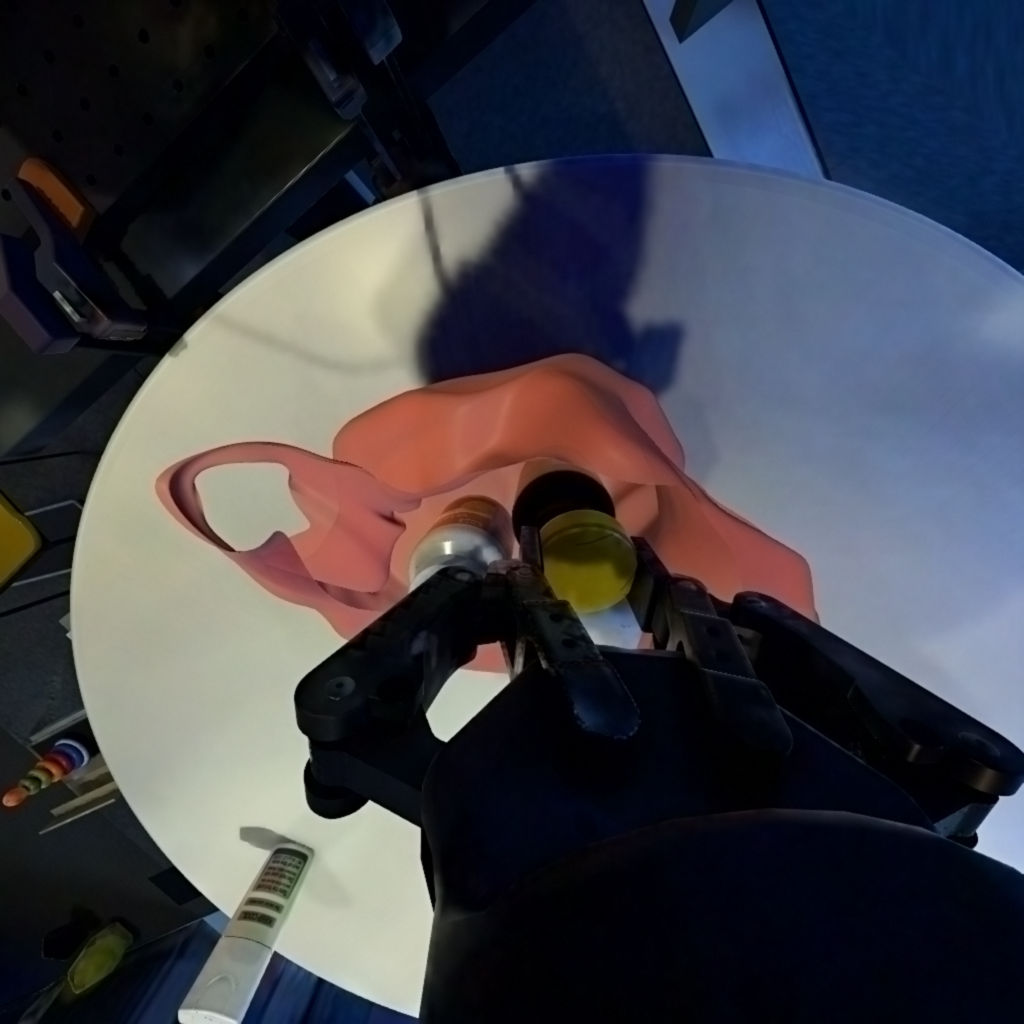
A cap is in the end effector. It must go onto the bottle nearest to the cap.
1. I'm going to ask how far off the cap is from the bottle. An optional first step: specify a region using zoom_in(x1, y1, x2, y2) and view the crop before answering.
zoom_in(470, 470, 660, 660)
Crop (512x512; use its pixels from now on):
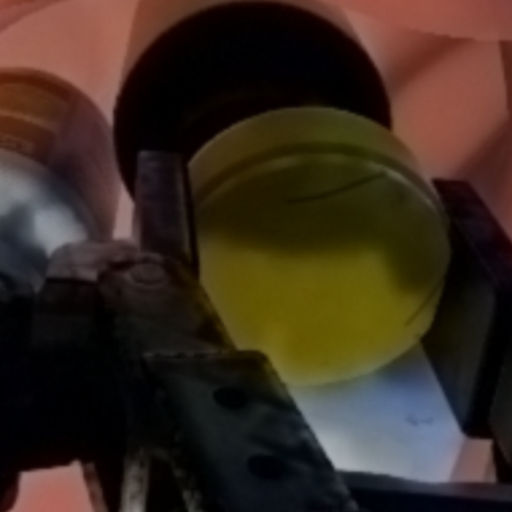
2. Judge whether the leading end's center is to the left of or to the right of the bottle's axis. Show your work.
Leading end at [299, 222], bottle at [259, 194]
Gap along the axis ≈ 4.8 mm
Pushed straight on, it lands at [296, 209]
Its miss has a component of 33.0 px to the right
Scale that way ≈ 6.47 px/mm
Offset = 33.0 / 6.47 = 5.1 mm
Answer: right
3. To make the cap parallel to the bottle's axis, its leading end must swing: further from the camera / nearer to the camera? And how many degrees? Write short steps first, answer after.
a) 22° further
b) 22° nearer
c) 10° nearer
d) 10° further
If it were straight, the cap would be seen about 25° from end-on
It's seen about 35° from end-on
Its rear end leans 35 - 25 = 10° further from the camera, so its leading end points nearer to the camera
Answer: d
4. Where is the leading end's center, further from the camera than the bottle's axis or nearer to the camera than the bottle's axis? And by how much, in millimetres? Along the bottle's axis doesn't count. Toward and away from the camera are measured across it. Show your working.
Leading end at [299, 222], bottle at [259, 194]
Gap along the axis ≈ 4.8 mm
Pushed straight on, it lands at [296, 209]
Its miss has a component of 21.9 px further from the camera
Scale that way ≈ 5.92 px/mm
Offset = 21.9 / 5.92 = 3.7 mm
Answer: further, 3.7 mm
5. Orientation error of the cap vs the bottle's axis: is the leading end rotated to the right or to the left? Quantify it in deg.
0°
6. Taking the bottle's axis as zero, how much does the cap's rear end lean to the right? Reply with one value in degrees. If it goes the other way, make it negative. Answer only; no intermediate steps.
0
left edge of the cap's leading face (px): [170, 245]
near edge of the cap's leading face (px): [278, 109]
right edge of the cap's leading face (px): [432, 198]
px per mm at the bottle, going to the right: 6.5
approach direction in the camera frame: [0.07, -0.32, 0.95]
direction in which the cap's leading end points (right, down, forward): [0.03, -0.48, 0.88]
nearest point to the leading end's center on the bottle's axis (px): [261, 206]
